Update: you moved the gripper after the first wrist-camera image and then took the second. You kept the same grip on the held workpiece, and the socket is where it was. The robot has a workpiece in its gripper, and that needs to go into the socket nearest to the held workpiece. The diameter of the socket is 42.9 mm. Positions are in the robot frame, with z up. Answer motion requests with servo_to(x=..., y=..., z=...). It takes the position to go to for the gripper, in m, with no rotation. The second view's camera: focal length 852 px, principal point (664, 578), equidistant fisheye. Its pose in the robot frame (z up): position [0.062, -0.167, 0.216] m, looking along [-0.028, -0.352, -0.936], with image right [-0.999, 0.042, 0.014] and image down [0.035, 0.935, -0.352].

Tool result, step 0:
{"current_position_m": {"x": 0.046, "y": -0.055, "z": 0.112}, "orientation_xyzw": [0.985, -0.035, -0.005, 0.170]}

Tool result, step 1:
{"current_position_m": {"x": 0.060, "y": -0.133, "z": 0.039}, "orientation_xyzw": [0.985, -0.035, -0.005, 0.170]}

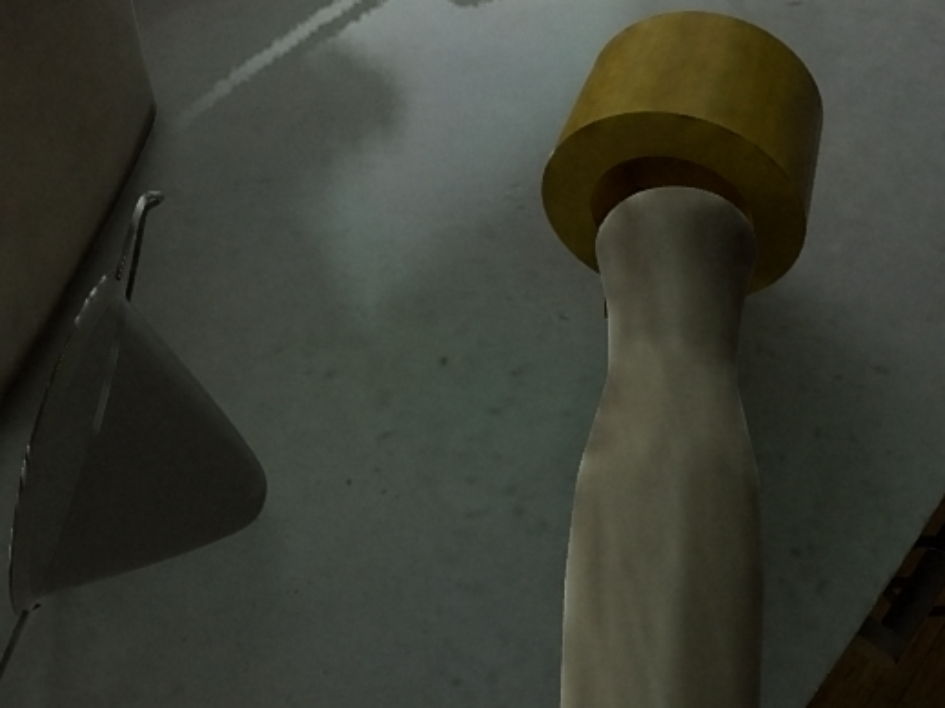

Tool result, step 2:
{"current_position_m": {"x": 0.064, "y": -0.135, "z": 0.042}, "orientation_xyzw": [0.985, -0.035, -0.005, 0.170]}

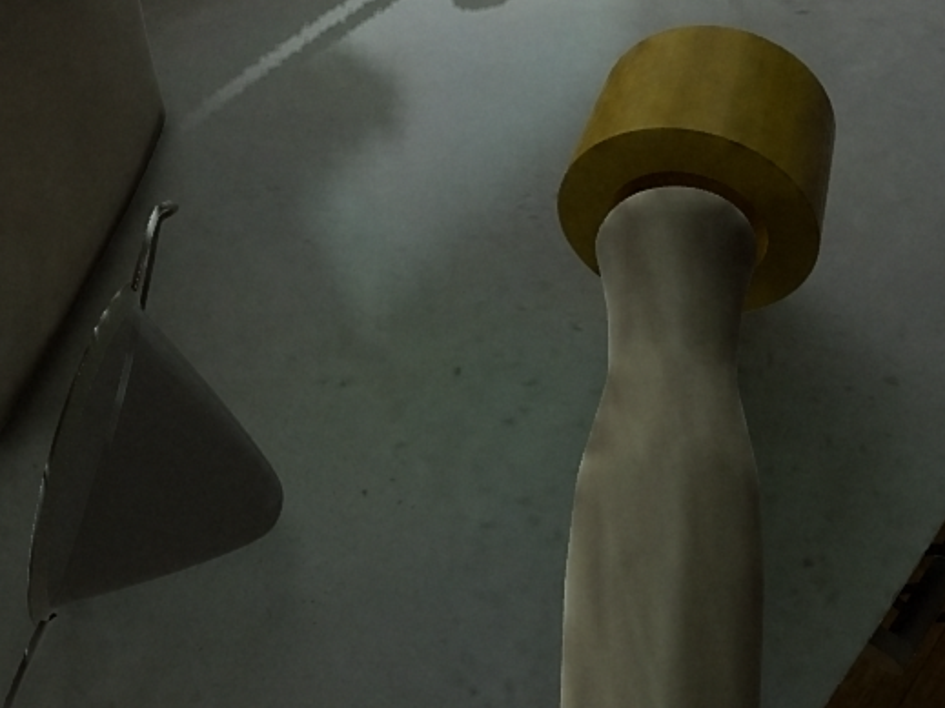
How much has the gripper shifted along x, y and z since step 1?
{"x": 0.004, "y": -0.002, "z": 0.003}

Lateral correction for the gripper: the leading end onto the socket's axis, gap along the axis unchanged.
servo_to(x=0.064, y=-0.135, z=0.028)
